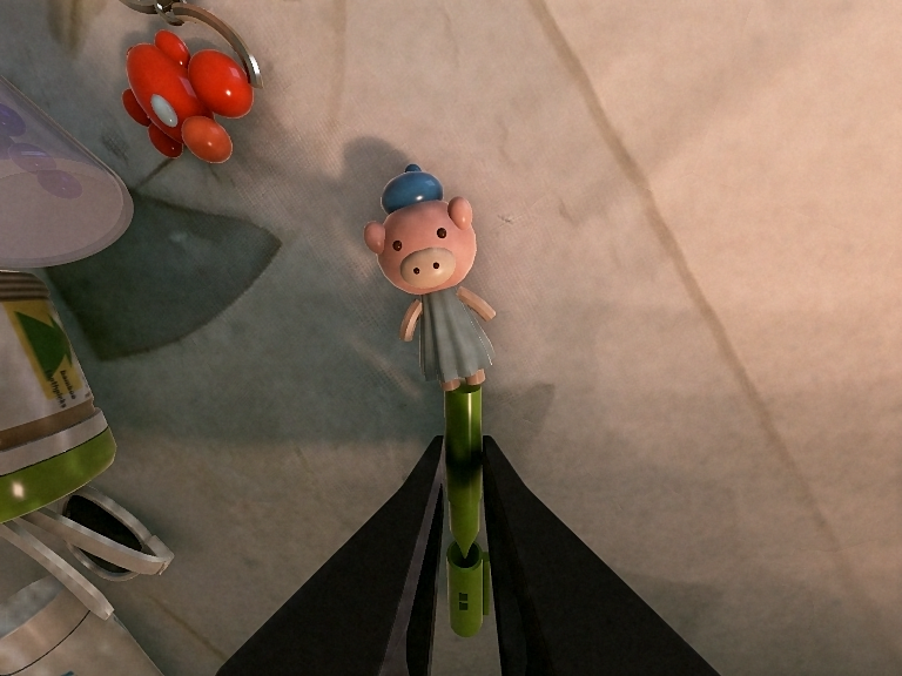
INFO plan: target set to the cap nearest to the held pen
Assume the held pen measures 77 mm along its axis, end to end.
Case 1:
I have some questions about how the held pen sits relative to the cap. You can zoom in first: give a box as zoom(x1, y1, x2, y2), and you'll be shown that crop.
zoom(390, 480, 510, 600)
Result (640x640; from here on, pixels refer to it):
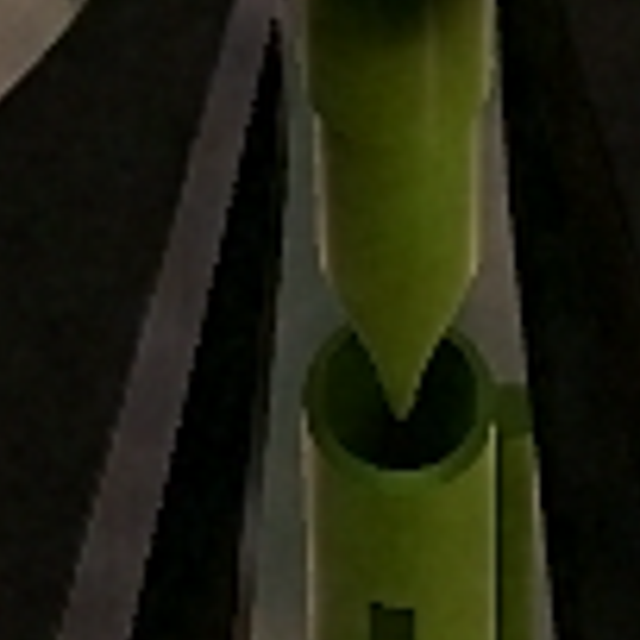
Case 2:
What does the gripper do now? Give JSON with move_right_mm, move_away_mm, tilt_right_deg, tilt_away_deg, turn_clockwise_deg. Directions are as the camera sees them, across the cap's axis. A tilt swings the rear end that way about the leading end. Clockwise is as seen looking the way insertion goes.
{"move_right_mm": -0.1, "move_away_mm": 2.1, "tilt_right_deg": 0, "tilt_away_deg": 0, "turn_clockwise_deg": 0}
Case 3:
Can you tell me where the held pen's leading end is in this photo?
(401, 408)
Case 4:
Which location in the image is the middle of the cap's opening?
(399, 392)
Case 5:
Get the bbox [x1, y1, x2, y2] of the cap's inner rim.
[321, 321, 477, 470]
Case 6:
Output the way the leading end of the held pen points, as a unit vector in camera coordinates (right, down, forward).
[0.02, 0.97, 0.23]
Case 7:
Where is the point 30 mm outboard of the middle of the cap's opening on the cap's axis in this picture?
(394, 69)
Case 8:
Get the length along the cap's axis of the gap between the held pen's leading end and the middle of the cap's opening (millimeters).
1
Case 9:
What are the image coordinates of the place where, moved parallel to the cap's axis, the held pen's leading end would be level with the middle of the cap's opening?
(401, 417)
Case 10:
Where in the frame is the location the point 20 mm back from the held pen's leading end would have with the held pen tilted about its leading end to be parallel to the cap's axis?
(397, 193)
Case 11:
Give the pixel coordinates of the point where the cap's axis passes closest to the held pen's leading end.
(399, 382)
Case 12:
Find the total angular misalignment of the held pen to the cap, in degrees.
0
